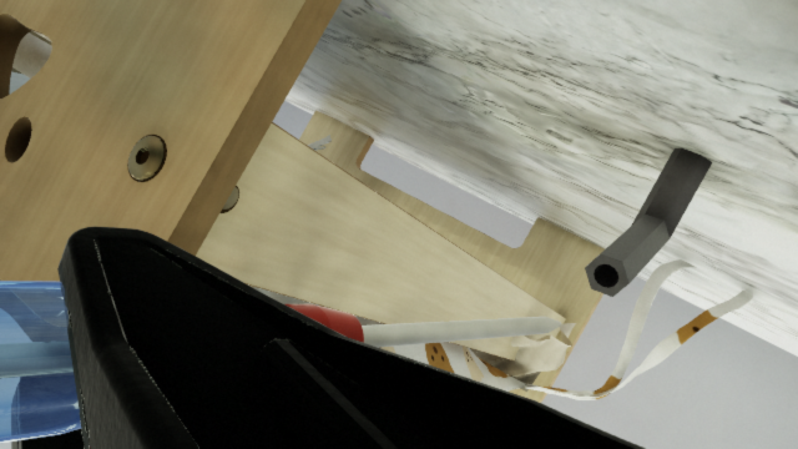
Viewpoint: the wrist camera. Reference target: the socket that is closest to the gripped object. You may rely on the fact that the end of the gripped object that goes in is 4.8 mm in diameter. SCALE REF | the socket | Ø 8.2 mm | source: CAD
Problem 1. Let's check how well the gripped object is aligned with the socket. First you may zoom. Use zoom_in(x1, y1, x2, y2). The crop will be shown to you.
zoom_in(470, 250, 640, 420)
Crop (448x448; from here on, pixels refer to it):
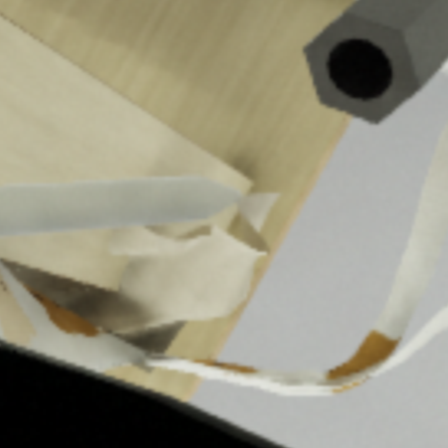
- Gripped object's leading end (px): [236, 195]
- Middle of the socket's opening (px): [359, 69]
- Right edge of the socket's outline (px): [392, 77]
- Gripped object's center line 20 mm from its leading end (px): [134, 202]
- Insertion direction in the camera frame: [0.58, -0.27, 0.77]
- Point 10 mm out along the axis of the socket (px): [331, 96]
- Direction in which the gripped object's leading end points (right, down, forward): [0.70, 0.07, 0.72]
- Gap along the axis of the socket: 34.1 mm
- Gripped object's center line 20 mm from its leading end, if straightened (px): [159, 271]
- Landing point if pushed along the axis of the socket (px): [342, 90]
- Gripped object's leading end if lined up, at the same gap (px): [254, 172]
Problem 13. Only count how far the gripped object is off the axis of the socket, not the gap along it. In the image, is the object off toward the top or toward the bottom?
Bottom
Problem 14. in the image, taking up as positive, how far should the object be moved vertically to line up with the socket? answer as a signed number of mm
+3.3 mm
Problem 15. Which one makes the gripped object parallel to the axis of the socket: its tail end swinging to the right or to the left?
Right
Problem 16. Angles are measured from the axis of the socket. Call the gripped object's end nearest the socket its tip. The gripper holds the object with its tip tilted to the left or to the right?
The tip is tilted to the right.
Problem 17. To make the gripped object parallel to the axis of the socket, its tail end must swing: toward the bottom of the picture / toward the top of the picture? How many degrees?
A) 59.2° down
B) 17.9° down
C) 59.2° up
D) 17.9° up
B
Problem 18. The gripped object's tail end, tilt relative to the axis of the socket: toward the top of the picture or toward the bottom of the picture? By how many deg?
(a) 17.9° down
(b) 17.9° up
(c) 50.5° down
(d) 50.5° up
b
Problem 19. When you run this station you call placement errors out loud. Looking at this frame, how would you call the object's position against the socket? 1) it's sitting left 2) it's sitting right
1
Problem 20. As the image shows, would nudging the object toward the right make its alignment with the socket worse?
No
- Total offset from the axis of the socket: 3.8 mm
